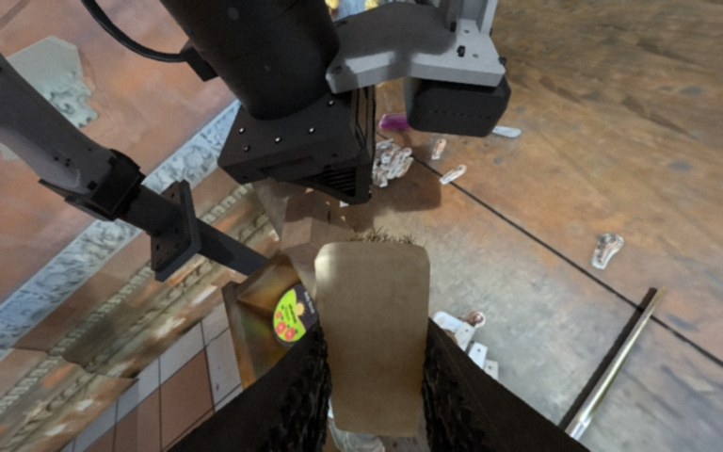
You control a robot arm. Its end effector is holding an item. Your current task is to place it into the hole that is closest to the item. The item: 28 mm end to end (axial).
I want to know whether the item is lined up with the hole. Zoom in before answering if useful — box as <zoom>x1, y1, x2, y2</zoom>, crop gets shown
<zoom>300, 160, 400, 260</zoom>
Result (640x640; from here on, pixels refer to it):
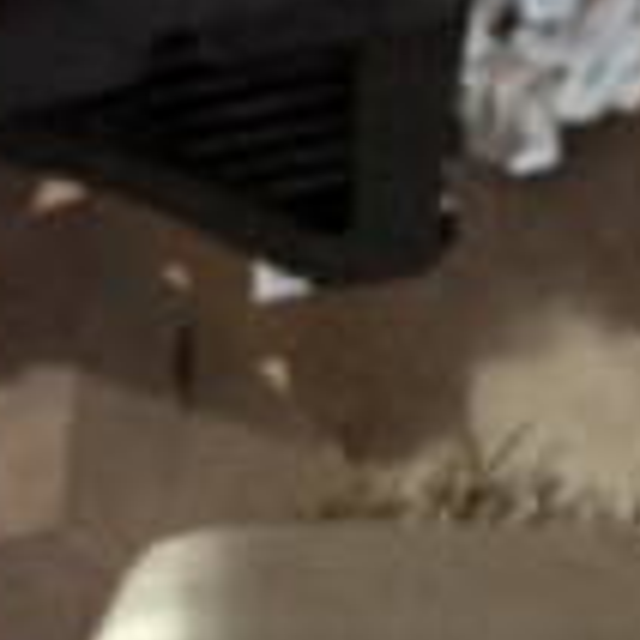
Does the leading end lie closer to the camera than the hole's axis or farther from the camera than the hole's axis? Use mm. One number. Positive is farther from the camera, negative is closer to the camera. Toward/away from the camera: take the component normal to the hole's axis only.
2.5
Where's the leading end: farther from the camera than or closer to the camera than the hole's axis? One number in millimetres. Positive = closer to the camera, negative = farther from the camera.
-2.5
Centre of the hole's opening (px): (182, 363)
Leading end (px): (256, 275)
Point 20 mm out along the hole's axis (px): (319, 323)
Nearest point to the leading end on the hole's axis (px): (267, 338)
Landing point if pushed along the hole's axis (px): (172, 300)
